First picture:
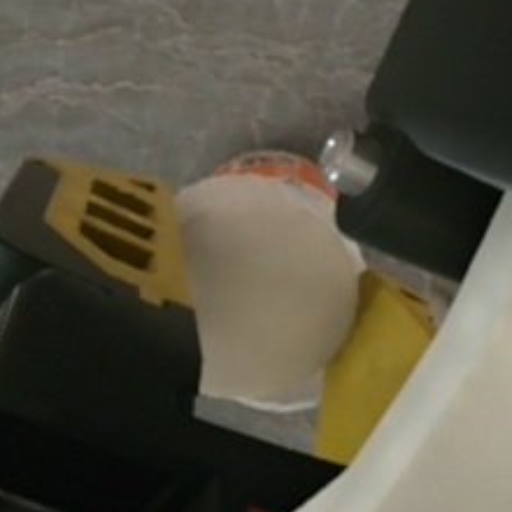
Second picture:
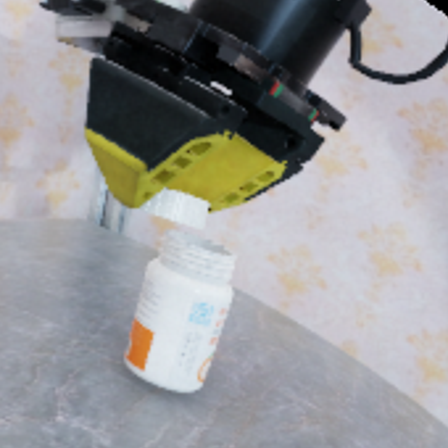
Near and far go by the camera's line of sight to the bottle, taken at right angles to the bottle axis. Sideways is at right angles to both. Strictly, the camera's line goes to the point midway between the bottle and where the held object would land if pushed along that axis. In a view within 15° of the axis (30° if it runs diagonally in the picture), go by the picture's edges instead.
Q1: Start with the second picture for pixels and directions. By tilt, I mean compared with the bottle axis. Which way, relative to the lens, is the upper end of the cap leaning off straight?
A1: Away from the lens
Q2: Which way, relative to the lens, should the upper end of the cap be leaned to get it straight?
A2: Toward the lens
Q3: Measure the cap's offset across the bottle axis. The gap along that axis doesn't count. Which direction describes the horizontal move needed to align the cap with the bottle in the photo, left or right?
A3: Right
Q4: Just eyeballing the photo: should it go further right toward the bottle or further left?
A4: It should go further right.
